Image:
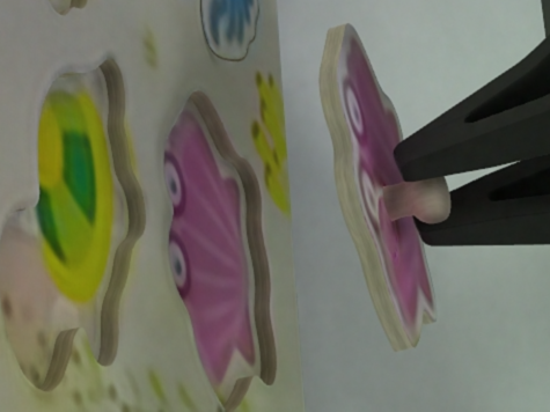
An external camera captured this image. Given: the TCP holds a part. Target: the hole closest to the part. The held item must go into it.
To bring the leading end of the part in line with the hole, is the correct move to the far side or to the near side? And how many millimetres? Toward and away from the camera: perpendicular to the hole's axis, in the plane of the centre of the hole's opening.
Far side, 8.0 mm
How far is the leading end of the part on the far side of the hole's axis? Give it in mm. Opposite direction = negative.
-8.0
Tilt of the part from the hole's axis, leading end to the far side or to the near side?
Near side
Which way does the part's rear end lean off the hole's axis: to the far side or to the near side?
Far side
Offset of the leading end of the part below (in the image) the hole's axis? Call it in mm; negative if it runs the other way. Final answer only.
-5.7
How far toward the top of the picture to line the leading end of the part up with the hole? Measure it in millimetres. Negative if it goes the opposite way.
-5.7
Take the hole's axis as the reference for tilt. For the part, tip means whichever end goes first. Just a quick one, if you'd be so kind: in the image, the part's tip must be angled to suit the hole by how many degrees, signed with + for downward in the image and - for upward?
-3°
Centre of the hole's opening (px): (219,251)
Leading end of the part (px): (368,191)
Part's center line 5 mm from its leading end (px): (393,185)
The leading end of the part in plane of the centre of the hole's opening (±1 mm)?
No
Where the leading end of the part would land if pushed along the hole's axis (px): (199,226)
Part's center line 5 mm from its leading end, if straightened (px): (392,186)
